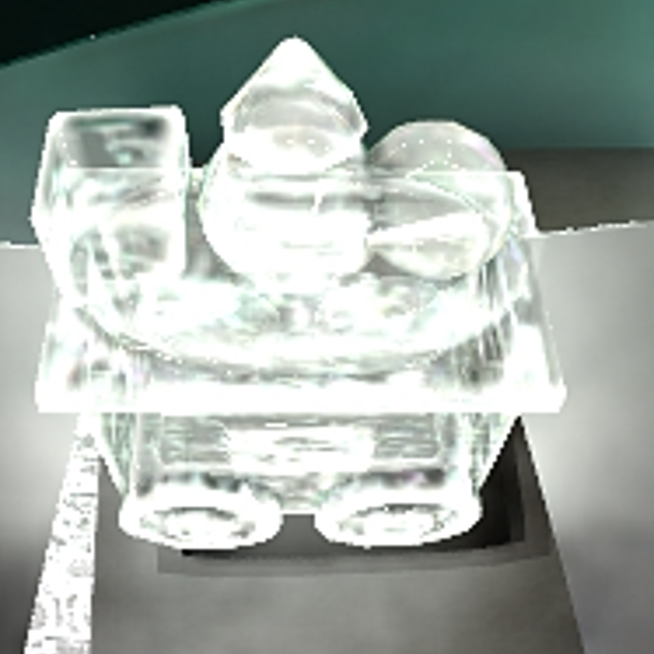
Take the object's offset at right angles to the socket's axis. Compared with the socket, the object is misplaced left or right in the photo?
Left
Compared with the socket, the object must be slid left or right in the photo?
Right
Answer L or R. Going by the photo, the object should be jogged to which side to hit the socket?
R
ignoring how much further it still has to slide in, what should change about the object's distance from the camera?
make it farther
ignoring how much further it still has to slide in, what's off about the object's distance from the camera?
it's too close
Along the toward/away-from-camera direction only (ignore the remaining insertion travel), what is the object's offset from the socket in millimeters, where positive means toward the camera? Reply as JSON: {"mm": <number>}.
{"mm": 2}
